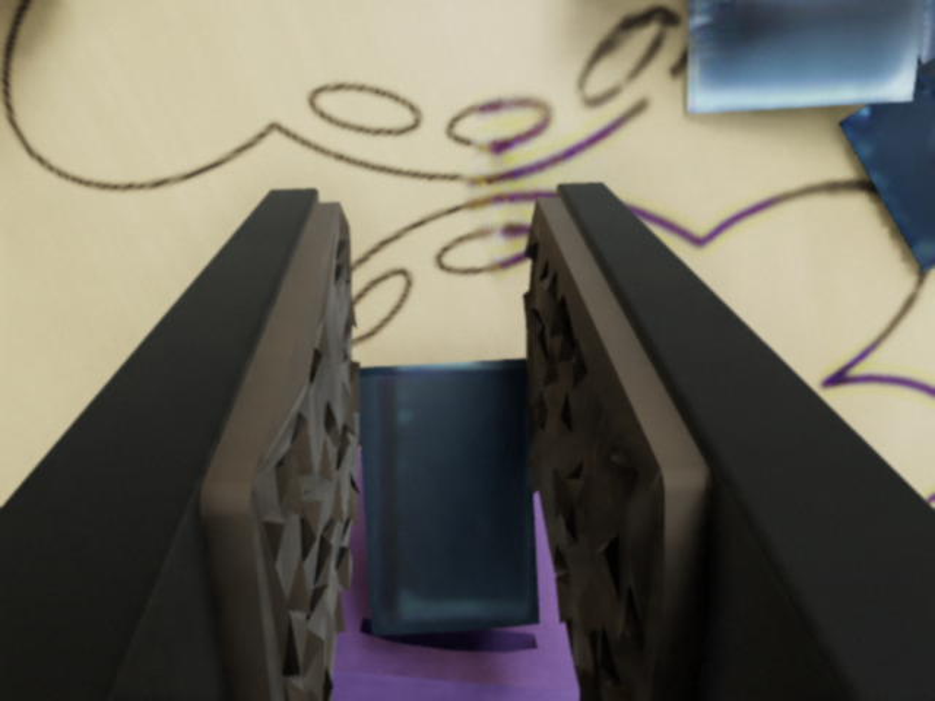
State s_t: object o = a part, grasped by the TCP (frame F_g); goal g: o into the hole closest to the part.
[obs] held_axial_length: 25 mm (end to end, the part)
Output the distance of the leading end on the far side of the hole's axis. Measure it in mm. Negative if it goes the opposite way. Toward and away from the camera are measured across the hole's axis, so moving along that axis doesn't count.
-5
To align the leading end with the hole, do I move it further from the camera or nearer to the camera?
Further
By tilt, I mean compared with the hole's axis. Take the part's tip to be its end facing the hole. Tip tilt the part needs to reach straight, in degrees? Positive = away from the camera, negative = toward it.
+18°
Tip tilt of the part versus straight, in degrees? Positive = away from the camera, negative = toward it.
-18°
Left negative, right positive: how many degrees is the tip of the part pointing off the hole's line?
14°
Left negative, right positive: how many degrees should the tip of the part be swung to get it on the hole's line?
-14°
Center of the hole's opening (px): (449, 638)
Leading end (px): (456, 629)
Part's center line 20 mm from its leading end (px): (444, 415)
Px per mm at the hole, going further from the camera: 6.8
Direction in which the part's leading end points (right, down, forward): [0.05, 1.00, 0.06]
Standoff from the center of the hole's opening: 5 mm
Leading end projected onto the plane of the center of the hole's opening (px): (447, 672)
